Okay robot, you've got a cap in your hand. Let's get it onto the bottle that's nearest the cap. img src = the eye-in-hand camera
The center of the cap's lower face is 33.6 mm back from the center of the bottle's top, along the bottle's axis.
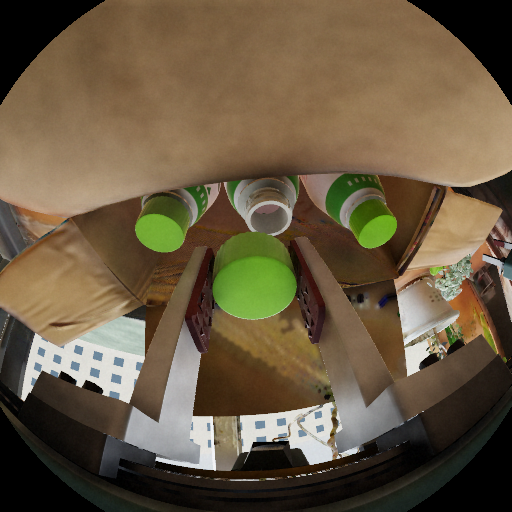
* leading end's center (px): [252, 265]
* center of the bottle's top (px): [269, 219]
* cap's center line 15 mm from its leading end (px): [254, 290]
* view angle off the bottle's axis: 39.0 degrees
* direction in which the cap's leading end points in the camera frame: [-0.06, -0.53, 0.84]
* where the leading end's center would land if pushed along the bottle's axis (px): [249, 216]
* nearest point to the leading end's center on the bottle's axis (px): [278, 269]
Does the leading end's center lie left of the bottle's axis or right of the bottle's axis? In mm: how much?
left, 10.4 mm
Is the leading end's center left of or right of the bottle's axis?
left
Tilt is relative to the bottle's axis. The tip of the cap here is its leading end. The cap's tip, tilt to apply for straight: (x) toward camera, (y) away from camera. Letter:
x
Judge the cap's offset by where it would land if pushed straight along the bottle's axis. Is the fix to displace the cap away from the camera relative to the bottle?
Yes
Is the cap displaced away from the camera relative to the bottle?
No
